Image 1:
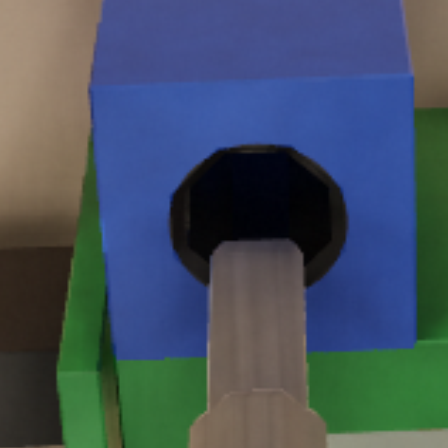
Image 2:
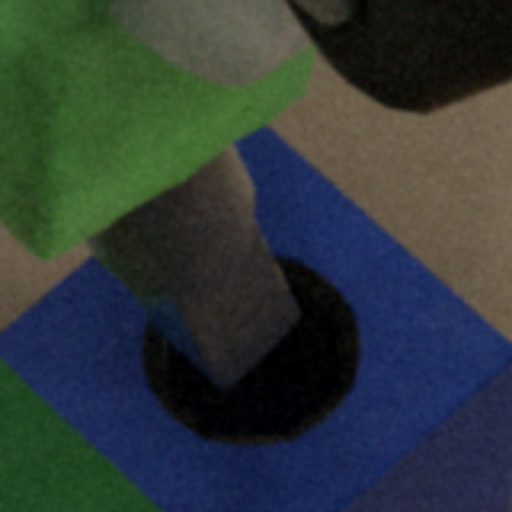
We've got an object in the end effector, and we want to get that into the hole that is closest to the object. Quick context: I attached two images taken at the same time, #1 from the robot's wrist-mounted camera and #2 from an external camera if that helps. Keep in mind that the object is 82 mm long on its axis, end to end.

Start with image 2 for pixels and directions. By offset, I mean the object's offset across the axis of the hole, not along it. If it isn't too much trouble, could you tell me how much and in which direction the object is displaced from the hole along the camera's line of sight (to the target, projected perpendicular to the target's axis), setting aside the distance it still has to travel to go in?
1.0 mm toward the camera
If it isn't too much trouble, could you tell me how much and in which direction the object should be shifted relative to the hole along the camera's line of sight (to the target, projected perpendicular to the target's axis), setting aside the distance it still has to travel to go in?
1.0 mm away from the camera
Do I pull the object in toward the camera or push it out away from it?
Push it out away from the camera, 1.0 mm.
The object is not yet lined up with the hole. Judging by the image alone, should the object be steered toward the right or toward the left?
Toward the right
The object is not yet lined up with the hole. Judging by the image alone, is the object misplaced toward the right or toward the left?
Toward the left
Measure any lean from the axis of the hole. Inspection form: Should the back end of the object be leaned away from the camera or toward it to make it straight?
The back end should be leaned 7° away from the camera.
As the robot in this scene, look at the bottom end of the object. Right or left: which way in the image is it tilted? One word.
right
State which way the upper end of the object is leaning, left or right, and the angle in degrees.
Left, 9 degrees
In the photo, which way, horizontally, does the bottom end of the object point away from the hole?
Right
